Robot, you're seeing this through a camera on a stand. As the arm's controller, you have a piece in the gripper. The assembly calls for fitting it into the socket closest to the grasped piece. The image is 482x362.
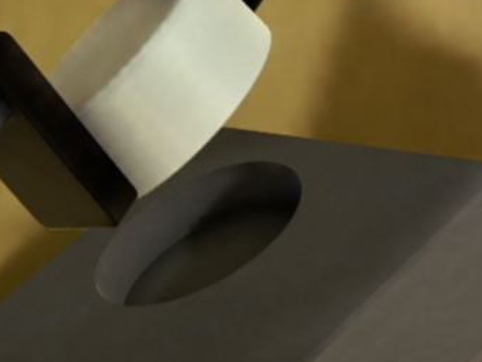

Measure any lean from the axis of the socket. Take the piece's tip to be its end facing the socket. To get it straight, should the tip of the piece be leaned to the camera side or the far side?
Lean it 4° to the far side.

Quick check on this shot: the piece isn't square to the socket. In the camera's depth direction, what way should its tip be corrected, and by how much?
Away from the camera, 4°

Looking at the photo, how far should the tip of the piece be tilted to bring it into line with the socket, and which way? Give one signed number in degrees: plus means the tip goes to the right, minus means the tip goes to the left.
-16°

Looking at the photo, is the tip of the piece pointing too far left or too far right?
It's pointing too far right.

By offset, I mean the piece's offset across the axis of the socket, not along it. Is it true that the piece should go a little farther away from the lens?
Yes

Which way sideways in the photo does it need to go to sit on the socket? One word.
left

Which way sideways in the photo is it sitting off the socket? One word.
right

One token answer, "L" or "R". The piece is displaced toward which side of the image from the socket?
R
